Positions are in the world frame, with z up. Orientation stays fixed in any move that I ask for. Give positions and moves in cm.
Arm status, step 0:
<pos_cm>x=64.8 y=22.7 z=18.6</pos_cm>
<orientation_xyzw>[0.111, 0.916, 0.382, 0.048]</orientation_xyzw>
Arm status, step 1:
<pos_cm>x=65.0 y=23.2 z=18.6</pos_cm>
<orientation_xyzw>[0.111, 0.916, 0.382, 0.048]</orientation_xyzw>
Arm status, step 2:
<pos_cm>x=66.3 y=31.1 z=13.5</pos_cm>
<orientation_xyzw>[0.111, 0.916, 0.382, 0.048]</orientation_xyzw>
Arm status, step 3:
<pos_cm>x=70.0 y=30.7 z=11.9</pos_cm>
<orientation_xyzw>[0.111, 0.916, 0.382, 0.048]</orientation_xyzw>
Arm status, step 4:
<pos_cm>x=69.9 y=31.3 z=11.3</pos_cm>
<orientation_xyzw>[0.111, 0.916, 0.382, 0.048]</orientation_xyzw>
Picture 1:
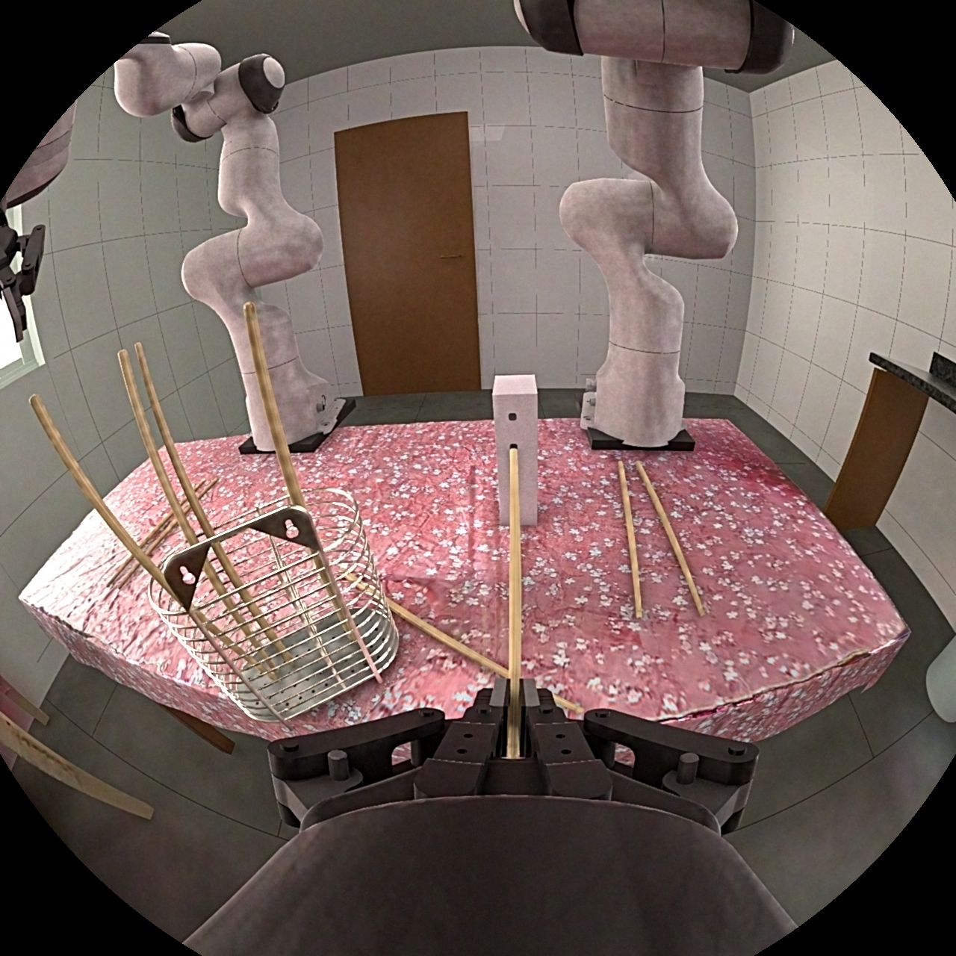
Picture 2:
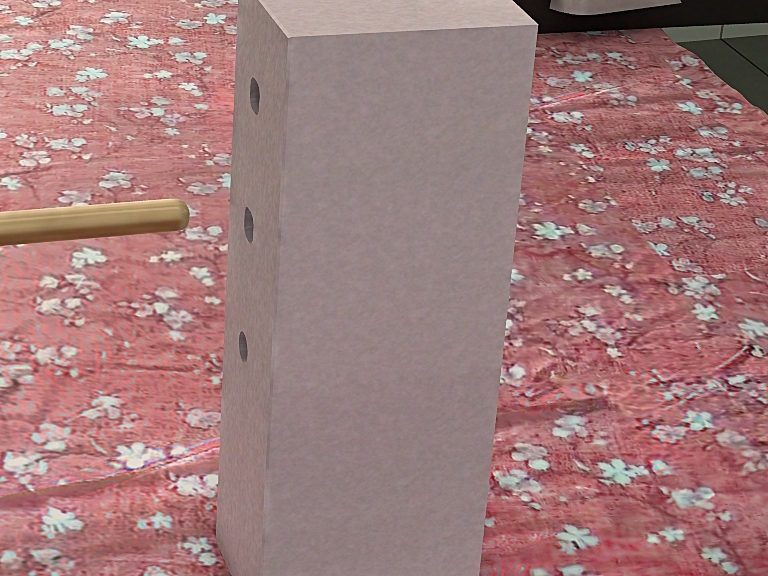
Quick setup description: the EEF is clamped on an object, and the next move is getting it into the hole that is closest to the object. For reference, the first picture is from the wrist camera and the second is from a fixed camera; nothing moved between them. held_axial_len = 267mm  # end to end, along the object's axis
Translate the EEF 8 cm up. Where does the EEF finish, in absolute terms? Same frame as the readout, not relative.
x=69.9 y=31.3 z=19.3
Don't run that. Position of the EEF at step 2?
x=66.3 y=31.1 z=13.5
